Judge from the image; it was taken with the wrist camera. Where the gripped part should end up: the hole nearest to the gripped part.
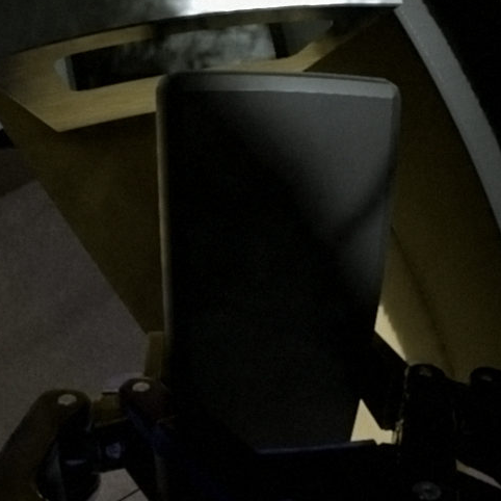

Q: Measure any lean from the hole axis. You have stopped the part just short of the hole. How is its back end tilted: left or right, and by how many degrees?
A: Left, 11°
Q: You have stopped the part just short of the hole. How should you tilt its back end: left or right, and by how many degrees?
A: Right, 11°
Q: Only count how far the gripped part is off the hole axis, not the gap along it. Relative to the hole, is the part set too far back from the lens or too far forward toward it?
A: Too far back from the lens, 5.9 mm.
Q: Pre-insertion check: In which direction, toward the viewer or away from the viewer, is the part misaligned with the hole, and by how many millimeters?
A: Away from the viewer, 5.9 mm
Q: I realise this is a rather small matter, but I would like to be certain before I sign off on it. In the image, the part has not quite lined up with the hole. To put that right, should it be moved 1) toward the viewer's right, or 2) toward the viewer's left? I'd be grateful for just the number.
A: 2
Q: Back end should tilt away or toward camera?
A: toward
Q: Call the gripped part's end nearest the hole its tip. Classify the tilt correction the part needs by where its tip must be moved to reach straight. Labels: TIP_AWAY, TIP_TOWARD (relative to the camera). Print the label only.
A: TIP_AWAY
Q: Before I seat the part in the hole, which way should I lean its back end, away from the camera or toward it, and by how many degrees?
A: Toward the camera, by 10 degrees.
